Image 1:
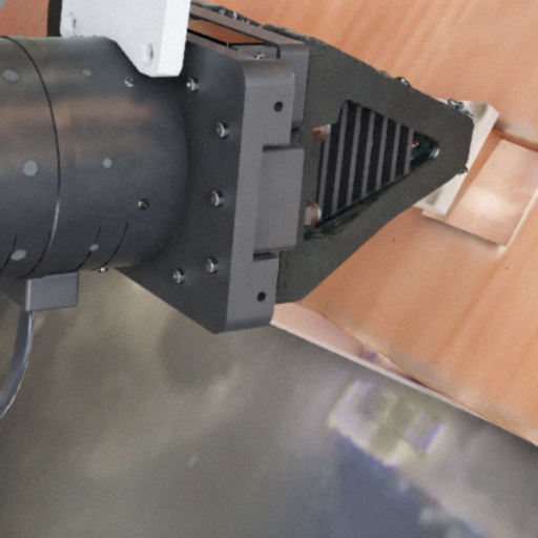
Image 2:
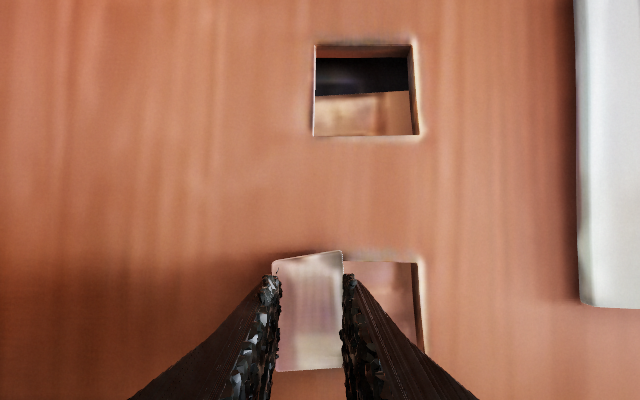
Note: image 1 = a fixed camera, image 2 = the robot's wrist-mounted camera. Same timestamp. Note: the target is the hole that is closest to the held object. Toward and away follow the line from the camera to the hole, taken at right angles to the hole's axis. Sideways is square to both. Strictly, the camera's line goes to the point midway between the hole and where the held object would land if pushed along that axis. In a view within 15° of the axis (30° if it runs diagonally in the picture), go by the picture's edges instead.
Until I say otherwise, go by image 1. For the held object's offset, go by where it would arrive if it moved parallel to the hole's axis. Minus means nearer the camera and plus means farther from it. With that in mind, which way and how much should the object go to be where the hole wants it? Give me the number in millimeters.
-17 mm
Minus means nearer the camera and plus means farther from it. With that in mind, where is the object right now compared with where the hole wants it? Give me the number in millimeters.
+17 mm
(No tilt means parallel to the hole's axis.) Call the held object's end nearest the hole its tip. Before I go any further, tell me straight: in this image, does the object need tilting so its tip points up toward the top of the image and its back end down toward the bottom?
Yes
